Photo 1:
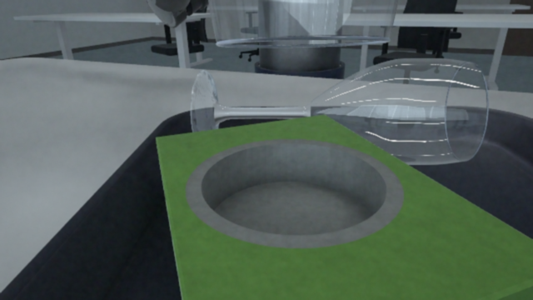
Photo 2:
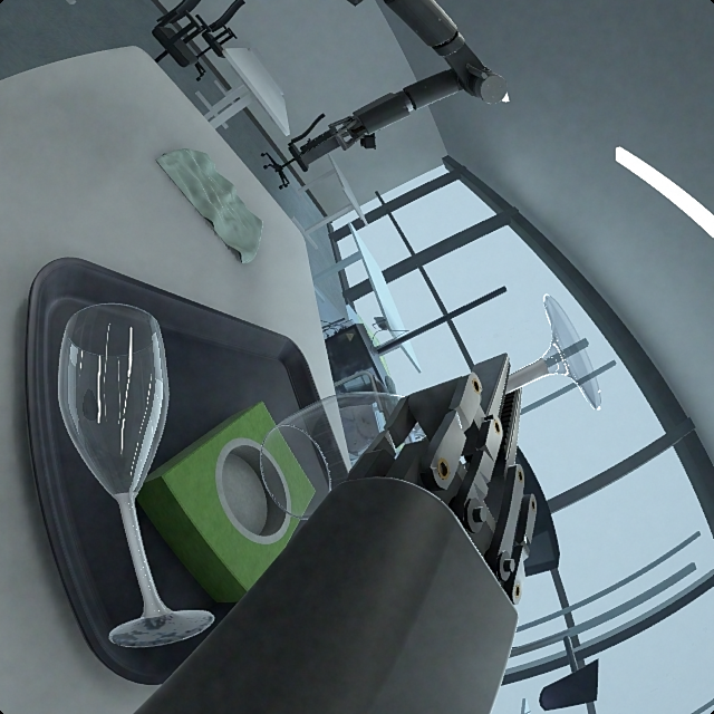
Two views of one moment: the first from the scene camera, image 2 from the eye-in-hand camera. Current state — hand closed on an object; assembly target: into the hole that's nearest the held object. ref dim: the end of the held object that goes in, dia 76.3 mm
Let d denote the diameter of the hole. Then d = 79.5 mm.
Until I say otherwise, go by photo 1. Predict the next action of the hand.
Swing the object's rear end 9° towards the camera, pivoting on its leading end. Shift the object 3 mm left and 18 mm towards the camera. Then push it straight in.

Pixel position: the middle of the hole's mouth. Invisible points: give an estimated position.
(292,178)

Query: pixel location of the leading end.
(300,45)

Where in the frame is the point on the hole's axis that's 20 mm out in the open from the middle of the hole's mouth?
(292,136)

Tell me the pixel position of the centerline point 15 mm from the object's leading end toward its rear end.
(301,7)

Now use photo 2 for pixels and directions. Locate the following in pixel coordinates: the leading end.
(297,471)

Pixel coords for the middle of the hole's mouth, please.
(257,489)

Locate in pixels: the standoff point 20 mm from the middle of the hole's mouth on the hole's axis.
(275,483)

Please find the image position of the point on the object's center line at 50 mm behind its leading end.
(353,450)

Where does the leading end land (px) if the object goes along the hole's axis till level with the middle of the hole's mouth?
(242,489)

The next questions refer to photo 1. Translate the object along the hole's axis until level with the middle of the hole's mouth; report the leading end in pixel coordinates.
(298,161)
